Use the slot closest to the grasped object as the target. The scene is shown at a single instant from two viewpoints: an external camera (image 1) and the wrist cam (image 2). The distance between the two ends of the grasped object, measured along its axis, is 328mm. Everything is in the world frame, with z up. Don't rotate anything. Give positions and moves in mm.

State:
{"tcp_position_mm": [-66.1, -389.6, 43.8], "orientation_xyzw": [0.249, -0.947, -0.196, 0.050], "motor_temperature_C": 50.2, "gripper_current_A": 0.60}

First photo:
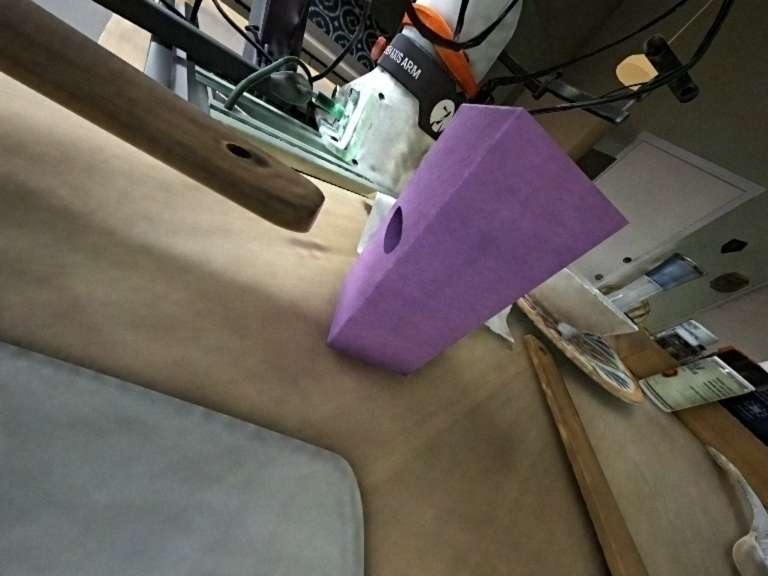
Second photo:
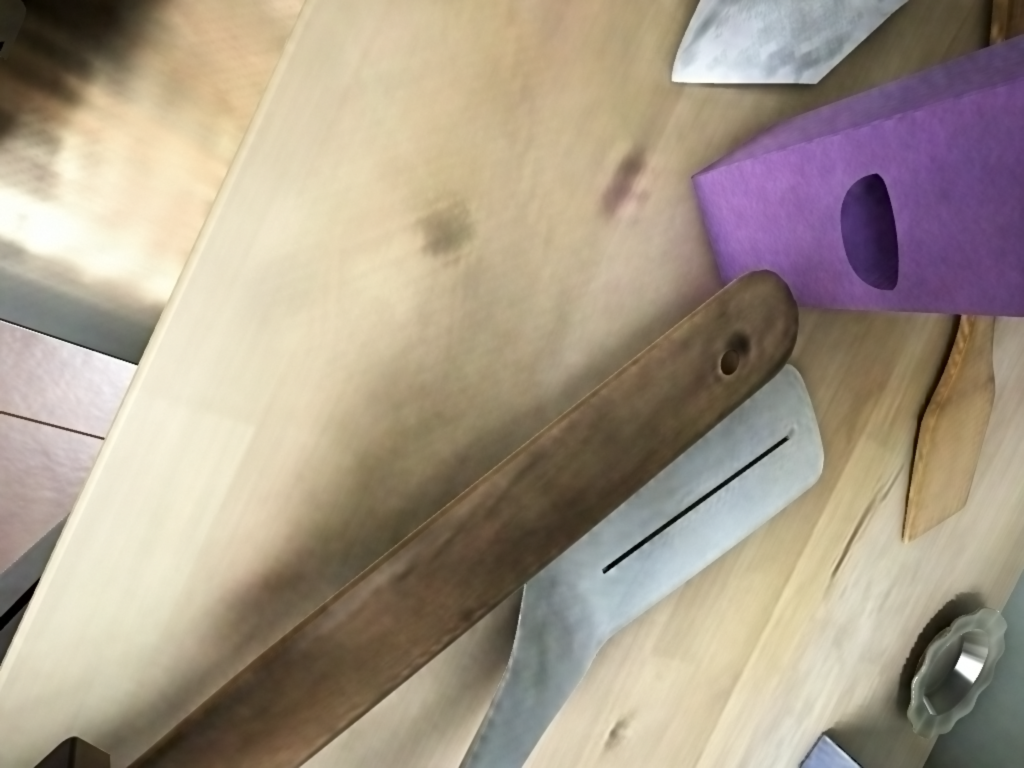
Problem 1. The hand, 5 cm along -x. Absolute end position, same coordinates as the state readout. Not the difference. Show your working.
Now at [-66.1, -389.6, 43.8]
Move by [-50.0, 0.0, 0.0]
x: -66.1 - 50.0 = -116.1
y: -389.6 + 0.0 = -389.6
z: 43.8 + 0.0 = 43.8
Answer: [-116.1, -389.6, 43.8]
